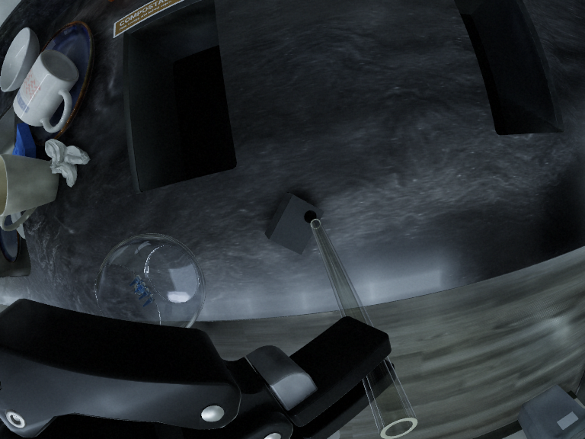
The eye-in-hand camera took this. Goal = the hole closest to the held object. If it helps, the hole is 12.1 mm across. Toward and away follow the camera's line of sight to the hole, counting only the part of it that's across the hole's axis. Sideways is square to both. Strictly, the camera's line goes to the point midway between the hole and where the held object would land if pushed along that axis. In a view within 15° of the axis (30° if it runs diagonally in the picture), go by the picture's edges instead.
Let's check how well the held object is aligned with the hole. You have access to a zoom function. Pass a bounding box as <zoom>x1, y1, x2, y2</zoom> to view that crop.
<zoom>260, 170, 360, 270</zoom>
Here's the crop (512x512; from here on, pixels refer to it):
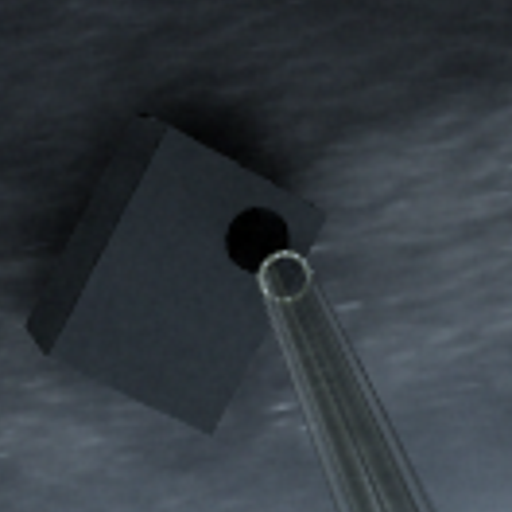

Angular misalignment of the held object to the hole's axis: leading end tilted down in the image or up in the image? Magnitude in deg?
10° up

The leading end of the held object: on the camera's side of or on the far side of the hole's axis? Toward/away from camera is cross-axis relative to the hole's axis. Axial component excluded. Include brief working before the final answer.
Leading end at [284, 277], hole at [257, 240]
Gap along the axis ≈ 2.3 mm
Pushed straight in, it lands at [280, 275]
Its miss has a component of 36.2 px away from the camera
Scale that way ≈ 5.1 px/mm
Offset = 36.2 / 5.1 = 7.1 mm
Final answer: far side

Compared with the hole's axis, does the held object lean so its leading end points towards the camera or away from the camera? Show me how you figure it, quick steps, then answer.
Leading end at [284, 277]
50 mm back along its center line: [321, 363]
If it were straight, that would be at [391, 333]
The difference has a component of 46.0 px towards the camera
At about 6.06 px/mm, that's 46.0 / 6.06 = 7.6 mm
Its back end leans asin(7.6 / 50) = 9° that way, so its leading end points away from the camera
Final answer: away

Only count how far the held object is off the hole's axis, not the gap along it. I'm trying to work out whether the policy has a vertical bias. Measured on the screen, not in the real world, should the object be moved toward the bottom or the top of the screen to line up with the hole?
Top

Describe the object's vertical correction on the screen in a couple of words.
Move it up

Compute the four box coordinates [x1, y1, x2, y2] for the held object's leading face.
[256, 249, 312, 304]

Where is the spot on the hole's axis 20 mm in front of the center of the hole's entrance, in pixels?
[293, 256]

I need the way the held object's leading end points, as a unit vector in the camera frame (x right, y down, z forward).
[-0.03, -0.24, 0.97]

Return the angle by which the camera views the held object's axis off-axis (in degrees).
16

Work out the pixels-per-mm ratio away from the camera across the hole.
5.1
